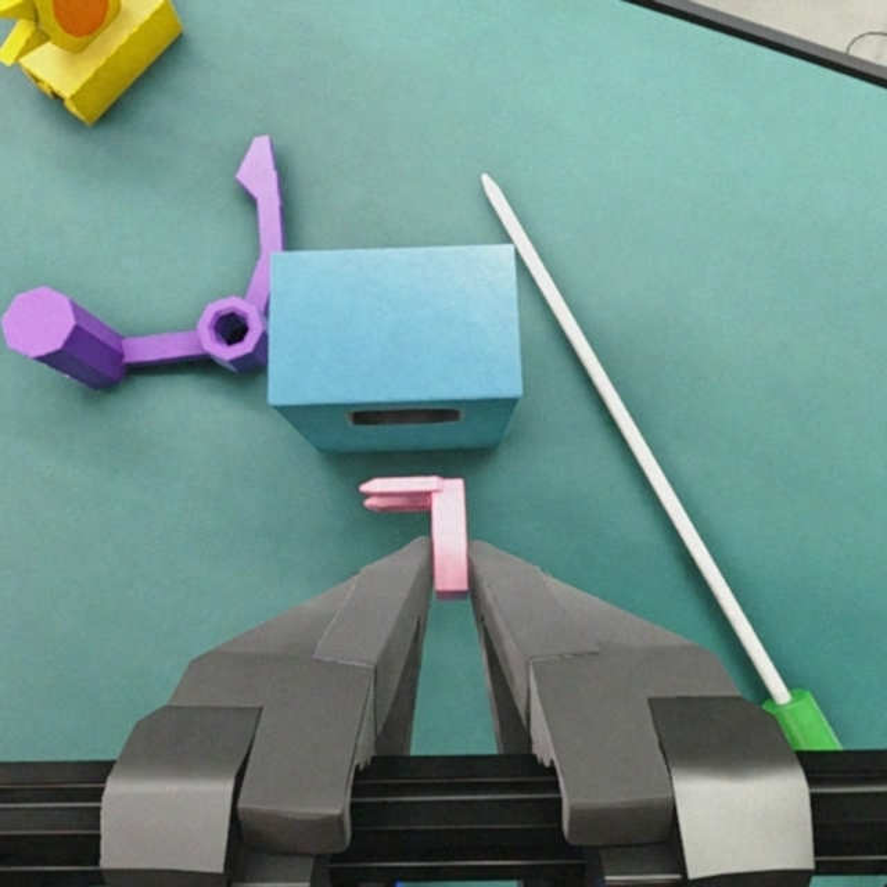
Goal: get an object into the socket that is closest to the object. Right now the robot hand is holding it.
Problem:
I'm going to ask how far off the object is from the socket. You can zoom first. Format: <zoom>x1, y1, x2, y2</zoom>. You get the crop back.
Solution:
<zoom>260, 330, 510, 580</zoom>
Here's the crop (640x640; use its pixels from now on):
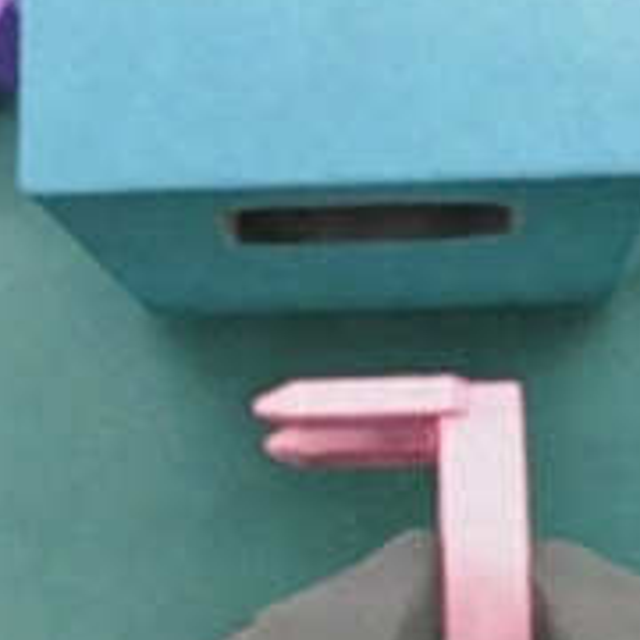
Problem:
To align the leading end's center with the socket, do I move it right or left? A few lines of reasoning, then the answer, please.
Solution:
Leading end at x=390, y=407, socket at x=370, y=224
Gap along the axis ≈ 16.8 mm
Pushed straight in, it lands at x=386, y=239
Its miss has a component of 15.7 px right
Scale that way ≈ 10.24 px/mm
Offset = 15.7 / 10.24 = 1.5 mm
=> left
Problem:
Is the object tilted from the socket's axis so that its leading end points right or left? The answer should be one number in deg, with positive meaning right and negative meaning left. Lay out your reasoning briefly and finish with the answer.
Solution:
Leading end at x=390, y=407
10 mm back along its center line: x=392, y=504
If it were straight, that would be at x=393, y=510
The difference has a component of 0.9 px left
At about 10.42 px/mm, that's 0.9 / 10.42 = 0.1 mm
Its back end leans asin(0.1 / 10) = 1° that way, so its leading end points right
=> 1
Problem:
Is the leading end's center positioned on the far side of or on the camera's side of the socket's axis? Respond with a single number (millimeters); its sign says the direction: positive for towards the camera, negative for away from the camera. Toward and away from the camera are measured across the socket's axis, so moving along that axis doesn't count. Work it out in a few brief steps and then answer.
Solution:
Leading end at x=390, y=407, socket at x=370, y=224
Gap along the axis ≈ 16.8 mm
Pushed straight in, it lands at x=386, y=239
Its miss has a component of 16.2 px away from the camera
Scale that way ≈ 2.34 px/mm
Offset = 16.2 / 2.34 = 6.9 mm
=> -6.9
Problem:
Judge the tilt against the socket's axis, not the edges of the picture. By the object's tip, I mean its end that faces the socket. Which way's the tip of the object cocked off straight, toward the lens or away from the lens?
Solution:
Away
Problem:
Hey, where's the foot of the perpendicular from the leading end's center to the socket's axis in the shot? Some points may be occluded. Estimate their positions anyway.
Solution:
x=374, y=398
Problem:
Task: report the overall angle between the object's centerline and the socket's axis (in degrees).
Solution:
16°
